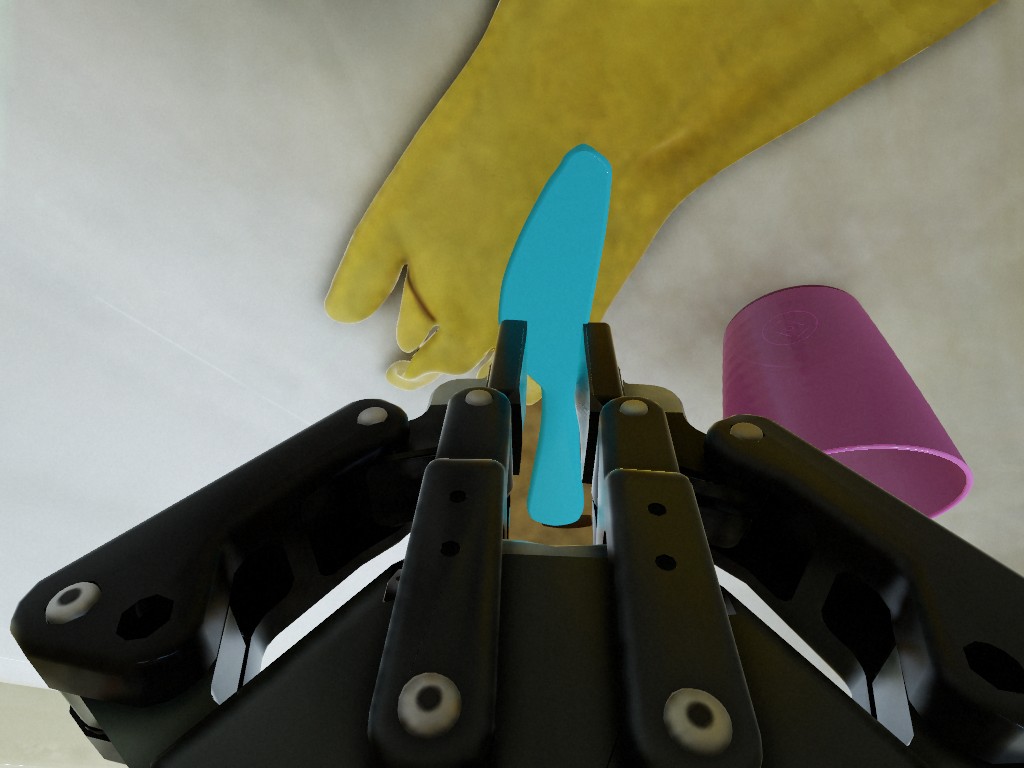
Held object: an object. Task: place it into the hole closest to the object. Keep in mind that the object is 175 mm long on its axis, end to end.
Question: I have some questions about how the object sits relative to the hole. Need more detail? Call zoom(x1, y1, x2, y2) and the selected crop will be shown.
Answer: zoom(440, 440, 610, 610)
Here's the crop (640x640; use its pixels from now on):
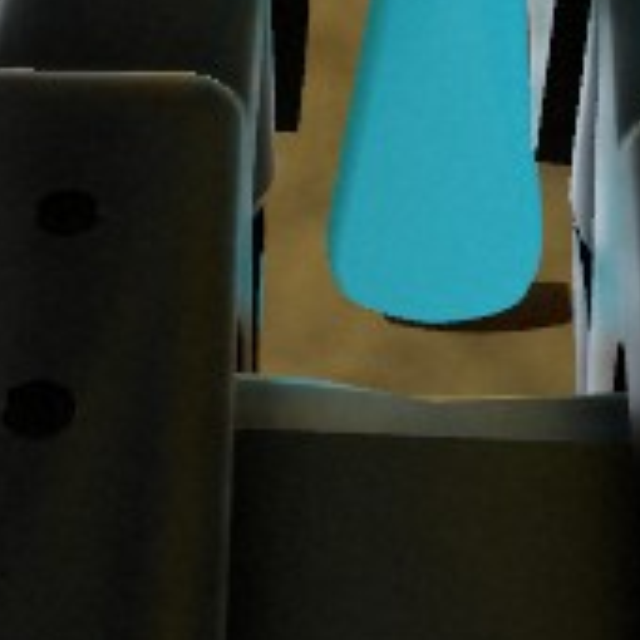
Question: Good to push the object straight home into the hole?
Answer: Not yet. Tilt the object's tail end 8 degrees left and 2 degrees farther from the camera, pivoting on its leading end. Move the object 5.5 mm right and 5.4 mm farther from the camera. Then guide it straight in.
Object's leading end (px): (428, 304)
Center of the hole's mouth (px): (477, 307)
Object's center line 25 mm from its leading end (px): (433, 212)
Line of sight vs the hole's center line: 23 degrees
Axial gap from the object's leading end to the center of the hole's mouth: 17.1 mm
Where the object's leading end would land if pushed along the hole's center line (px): (445, 359)
